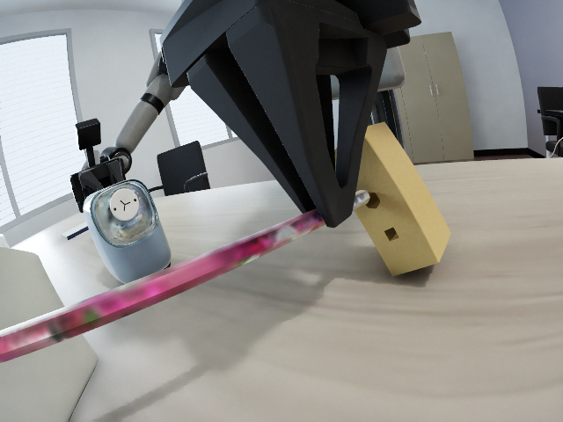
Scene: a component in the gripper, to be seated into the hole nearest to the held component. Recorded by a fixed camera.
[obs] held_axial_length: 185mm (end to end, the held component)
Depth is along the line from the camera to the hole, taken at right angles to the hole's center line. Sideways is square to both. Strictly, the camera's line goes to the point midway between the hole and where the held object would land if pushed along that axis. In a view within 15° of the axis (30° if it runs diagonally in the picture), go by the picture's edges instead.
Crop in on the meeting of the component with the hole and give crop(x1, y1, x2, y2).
crop(310, 140, 410, 240)
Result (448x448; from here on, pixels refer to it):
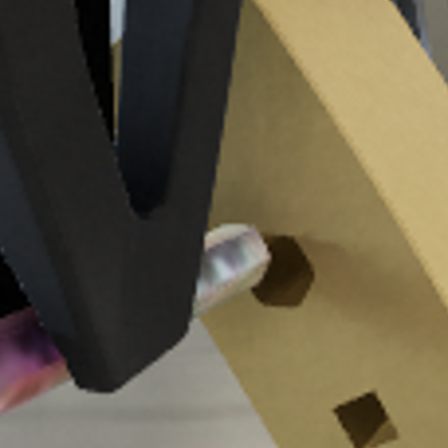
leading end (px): (243, 254)
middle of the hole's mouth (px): (276, 271)
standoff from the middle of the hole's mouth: 3 mm
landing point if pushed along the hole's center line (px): (255, 245)
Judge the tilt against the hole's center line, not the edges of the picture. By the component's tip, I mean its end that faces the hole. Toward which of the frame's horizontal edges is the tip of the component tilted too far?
Toward the bottom edge
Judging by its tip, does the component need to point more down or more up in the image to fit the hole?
up
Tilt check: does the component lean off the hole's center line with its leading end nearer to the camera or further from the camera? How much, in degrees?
3.6° further
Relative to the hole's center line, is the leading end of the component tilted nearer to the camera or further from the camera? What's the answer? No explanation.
further
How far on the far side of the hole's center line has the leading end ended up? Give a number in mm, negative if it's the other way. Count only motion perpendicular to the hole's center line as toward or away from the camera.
0
